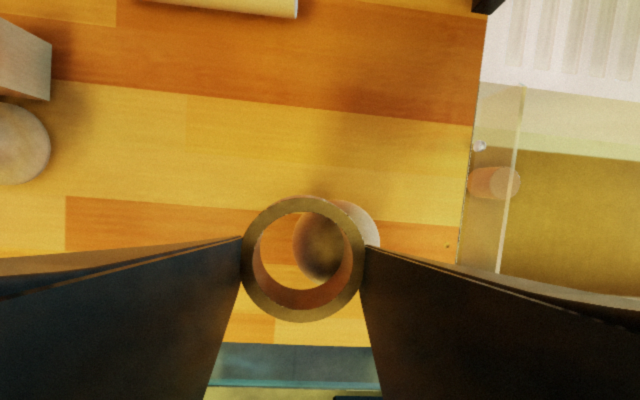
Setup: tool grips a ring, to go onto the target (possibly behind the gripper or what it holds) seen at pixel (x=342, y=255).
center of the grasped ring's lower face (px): (302, 248)
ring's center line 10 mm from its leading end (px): (303, 256)
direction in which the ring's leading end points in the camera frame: [-0.08, -0.08, 0.99]
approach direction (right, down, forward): [-0.07, -0.08, 0.99]
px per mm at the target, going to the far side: 2.5
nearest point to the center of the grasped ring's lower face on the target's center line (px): (342, 256)
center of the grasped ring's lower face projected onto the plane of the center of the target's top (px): (302, 247)
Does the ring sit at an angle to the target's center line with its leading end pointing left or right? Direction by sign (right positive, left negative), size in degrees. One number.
-1
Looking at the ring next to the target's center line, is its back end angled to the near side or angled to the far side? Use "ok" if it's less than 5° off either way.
ok
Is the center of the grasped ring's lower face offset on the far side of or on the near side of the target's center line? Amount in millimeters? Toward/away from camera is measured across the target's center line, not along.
7.5 mm to the near side
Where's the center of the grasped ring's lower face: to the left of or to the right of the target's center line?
left
